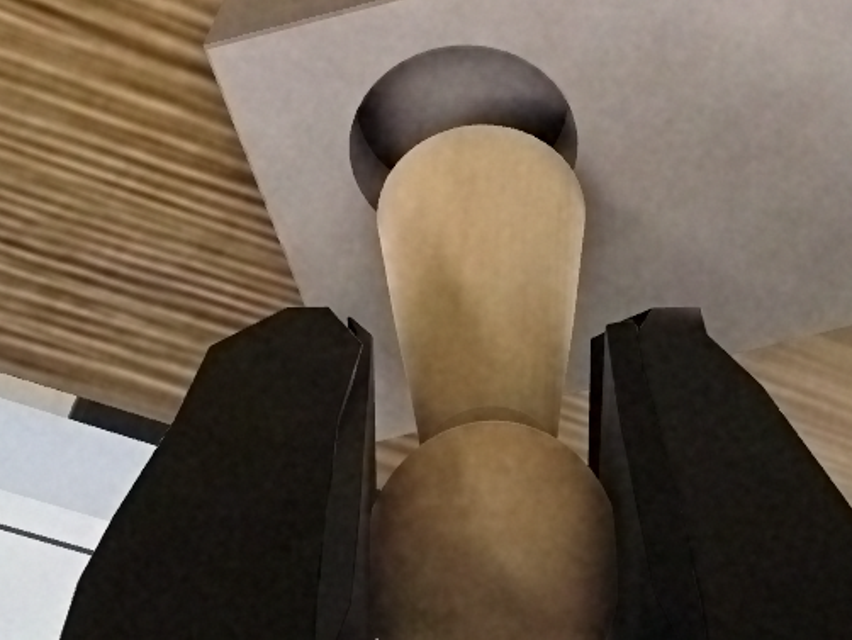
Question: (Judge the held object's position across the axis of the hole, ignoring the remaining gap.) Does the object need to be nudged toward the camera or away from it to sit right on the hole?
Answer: Toward it

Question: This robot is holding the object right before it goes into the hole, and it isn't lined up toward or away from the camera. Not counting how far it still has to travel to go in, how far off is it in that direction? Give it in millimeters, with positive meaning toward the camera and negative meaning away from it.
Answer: -8.6 mm

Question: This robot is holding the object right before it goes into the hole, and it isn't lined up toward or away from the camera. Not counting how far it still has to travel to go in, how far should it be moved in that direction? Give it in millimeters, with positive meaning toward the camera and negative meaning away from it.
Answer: +8.6 mm

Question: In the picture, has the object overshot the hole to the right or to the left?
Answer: It has overshot to the right.

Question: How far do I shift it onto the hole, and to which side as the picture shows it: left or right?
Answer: 1.7 mm to the left
